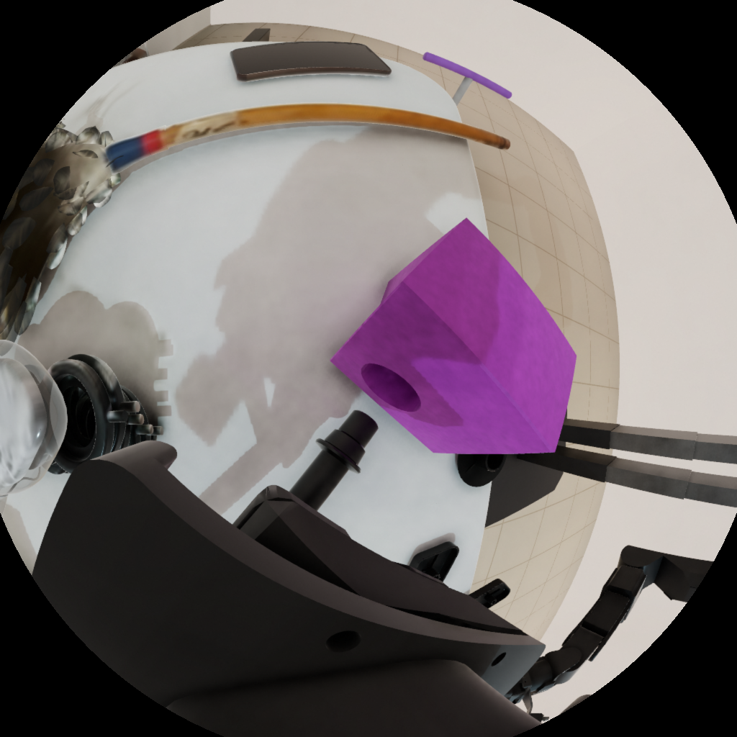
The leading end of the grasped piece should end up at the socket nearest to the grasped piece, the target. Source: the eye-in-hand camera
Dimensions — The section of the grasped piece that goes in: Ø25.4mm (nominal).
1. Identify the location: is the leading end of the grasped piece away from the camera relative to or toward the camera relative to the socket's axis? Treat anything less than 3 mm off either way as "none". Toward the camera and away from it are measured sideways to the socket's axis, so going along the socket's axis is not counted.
away
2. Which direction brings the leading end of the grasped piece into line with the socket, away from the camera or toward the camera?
toward
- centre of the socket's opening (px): (389, 389)
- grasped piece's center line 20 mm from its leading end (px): (341, 451)
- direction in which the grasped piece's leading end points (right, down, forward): [0.57, -0.70, 0.42]
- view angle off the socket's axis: 66°
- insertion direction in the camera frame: [0.57, -0.70, 0.42]
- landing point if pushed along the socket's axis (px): (380, 399)
